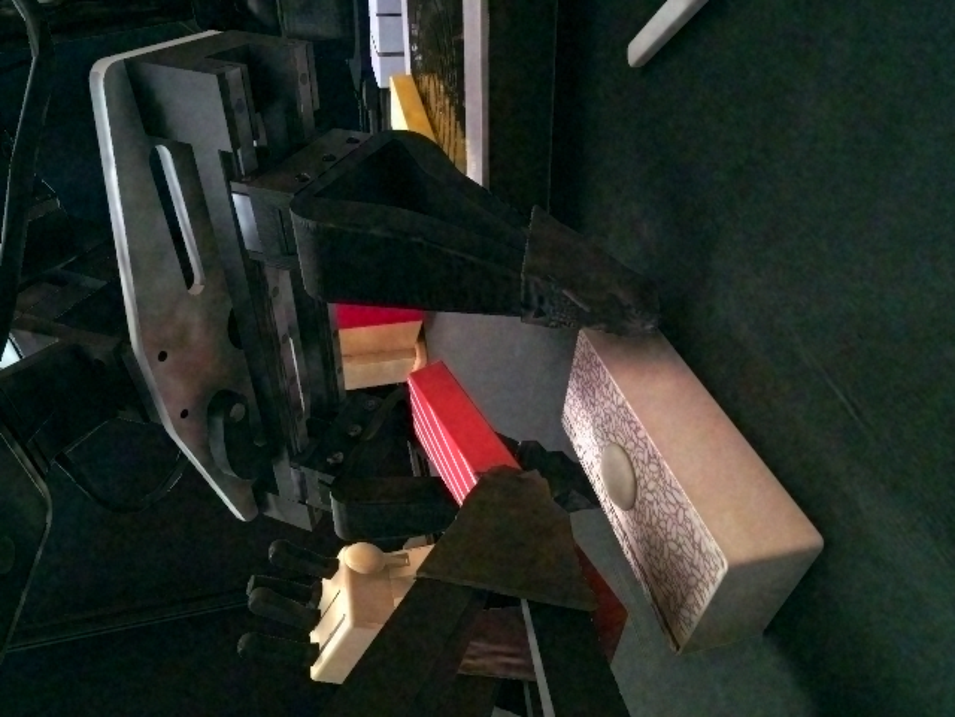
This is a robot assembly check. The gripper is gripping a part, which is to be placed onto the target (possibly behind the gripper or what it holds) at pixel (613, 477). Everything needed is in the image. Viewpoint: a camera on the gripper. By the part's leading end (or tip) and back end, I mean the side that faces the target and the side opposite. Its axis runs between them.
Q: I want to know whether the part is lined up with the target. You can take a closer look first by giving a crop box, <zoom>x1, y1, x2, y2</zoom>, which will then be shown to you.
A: <zoom>230, 147, 800, 717</zoom>
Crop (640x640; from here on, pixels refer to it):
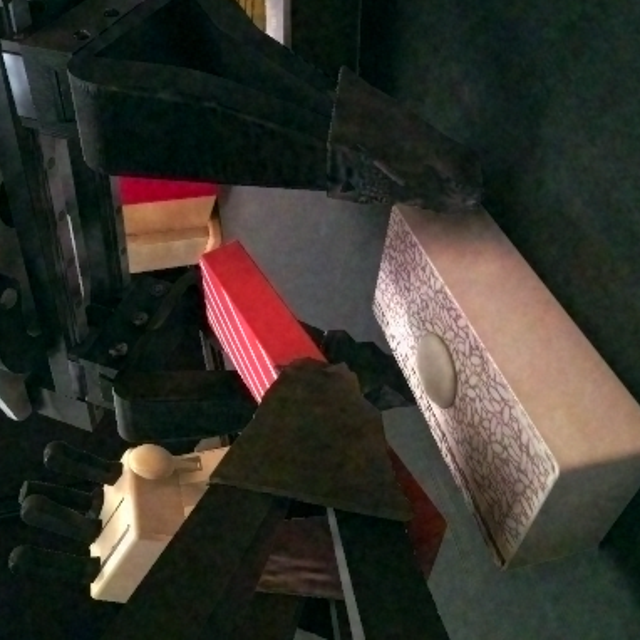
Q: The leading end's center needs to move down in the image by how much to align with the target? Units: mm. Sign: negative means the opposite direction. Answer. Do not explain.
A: 0.4
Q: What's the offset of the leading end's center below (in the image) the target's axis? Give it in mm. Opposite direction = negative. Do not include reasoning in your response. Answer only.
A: -0.4
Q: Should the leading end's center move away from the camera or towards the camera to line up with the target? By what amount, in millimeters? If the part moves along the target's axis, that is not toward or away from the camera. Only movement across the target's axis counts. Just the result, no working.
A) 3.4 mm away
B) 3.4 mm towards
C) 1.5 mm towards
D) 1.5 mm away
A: B
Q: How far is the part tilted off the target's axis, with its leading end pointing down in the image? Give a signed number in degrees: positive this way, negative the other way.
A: -15
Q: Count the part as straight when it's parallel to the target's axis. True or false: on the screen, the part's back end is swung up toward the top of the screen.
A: False
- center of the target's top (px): (430, 371)
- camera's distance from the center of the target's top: 14.4 cm
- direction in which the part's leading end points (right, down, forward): [0.87, -0.34, 0.35]
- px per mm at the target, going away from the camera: 1.9
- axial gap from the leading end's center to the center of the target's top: 23.0 mm
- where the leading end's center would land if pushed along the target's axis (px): (423, 370)
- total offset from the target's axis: 3.4 mm
